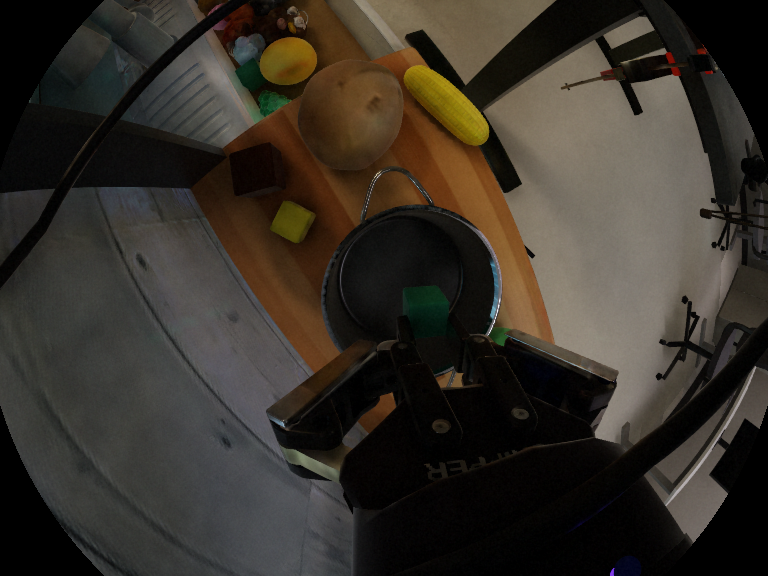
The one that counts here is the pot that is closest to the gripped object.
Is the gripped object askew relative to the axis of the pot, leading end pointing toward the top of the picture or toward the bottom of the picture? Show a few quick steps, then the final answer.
Leading end at (420, 302)
20 mm back along its center line: (427, 316)
If it were straight, that would be at (427, 312)
The difference has a component of 4.5 px toward the bottom of the picture
At about 1.55 px/mm, that's 4.5 / 1.55 = 2.9 mm
Its rear end leans asin(2.9 / 20) = 8° that way, so its leading end points toward the top of the picture
=> up

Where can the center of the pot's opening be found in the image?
(418, 302)

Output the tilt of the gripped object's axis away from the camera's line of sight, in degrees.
30

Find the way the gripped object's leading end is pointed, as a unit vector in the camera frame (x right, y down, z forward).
[-0.11, -0.40, 0.91]

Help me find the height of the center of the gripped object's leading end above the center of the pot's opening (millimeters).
1.9

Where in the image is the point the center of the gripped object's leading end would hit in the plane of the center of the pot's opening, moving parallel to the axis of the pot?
(419, 301)
